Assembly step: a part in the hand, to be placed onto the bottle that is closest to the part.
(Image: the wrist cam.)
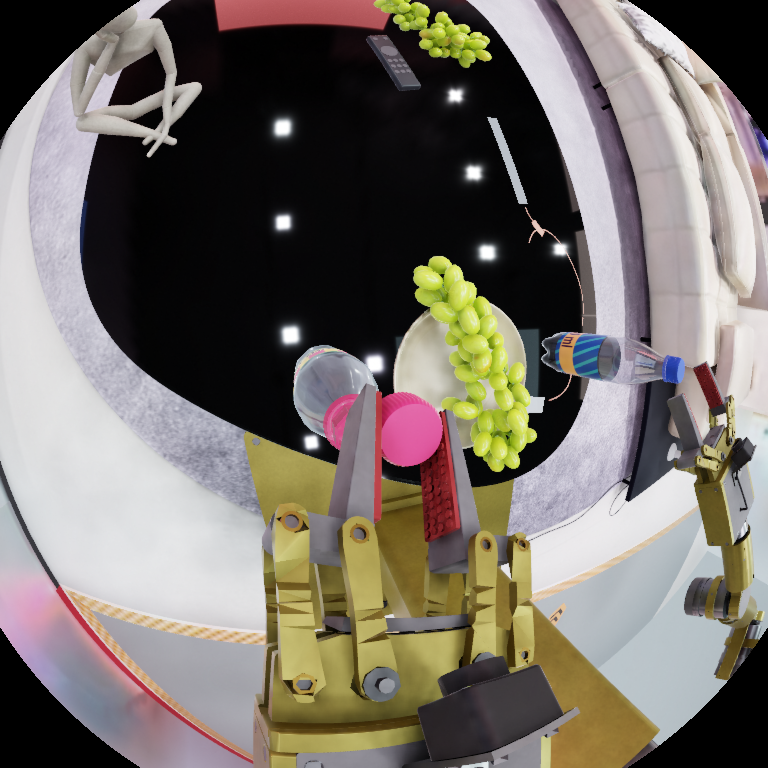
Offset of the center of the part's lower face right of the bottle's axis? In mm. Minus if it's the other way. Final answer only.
16.8
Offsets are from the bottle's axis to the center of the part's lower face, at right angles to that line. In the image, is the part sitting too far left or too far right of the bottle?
Right
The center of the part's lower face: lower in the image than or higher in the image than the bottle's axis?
higher
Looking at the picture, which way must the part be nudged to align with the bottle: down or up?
Down
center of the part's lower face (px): [400, 424]
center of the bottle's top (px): [360, 434]
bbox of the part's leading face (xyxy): [367, 391, 430, 455]
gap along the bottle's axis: 9.0 mm
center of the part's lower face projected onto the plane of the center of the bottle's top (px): [394, 418]
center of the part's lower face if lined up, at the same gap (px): [364, 440]
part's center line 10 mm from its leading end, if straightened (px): [407, 431]
